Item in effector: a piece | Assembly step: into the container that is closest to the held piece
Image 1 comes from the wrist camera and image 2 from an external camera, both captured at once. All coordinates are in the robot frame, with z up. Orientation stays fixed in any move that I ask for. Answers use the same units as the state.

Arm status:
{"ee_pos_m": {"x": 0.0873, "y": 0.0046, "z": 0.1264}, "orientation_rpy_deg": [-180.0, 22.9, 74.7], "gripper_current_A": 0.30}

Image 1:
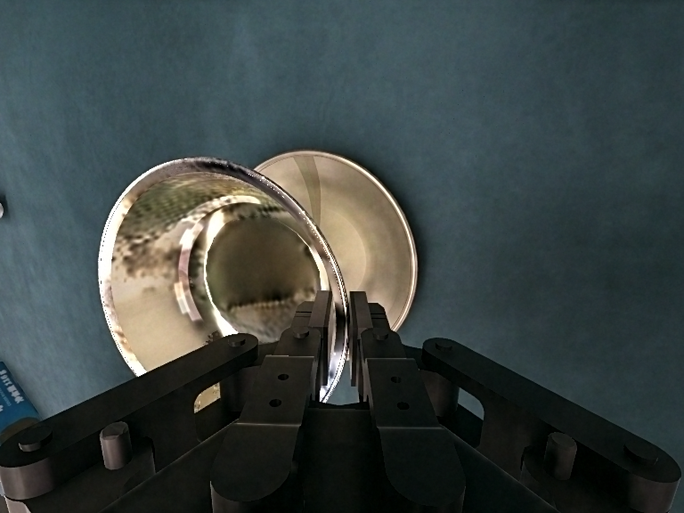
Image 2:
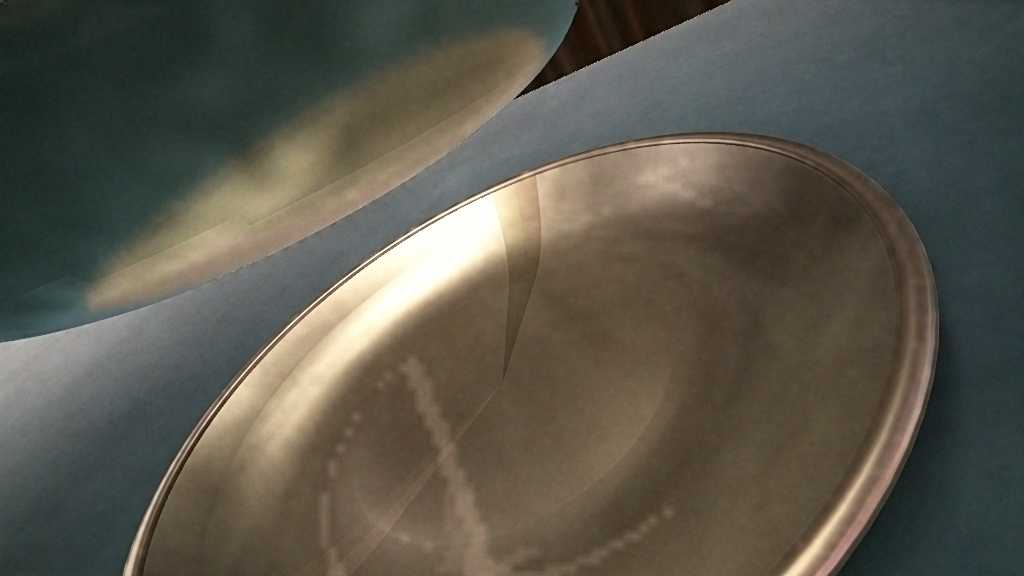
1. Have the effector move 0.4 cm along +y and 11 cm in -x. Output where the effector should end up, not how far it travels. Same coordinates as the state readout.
{"x": -0.0227, "y": 0.0086, "z": 0.1264}
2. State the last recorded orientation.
[-180.0, 22.9, 74.7]
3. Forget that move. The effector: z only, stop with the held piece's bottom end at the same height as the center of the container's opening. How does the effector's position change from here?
{"x": 0.0000, "y": 0.0000, "z": -0.0369}
